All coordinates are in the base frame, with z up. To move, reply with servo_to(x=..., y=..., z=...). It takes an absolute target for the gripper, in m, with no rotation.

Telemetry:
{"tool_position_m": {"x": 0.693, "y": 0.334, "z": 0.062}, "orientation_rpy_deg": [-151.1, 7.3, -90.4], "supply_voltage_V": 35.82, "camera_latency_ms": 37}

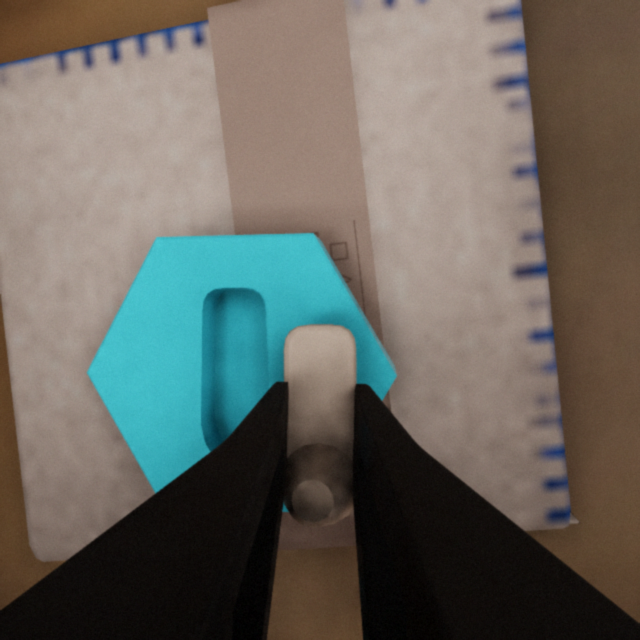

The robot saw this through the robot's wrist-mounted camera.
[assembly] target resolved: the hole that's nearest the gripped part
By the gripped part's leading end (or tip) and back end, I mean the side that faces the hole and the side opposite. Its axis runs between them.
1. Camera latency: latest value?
37 ms

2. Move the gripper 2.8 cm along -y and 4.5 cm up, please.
servo_to(x=0.693, y=0.306, z=0.107)
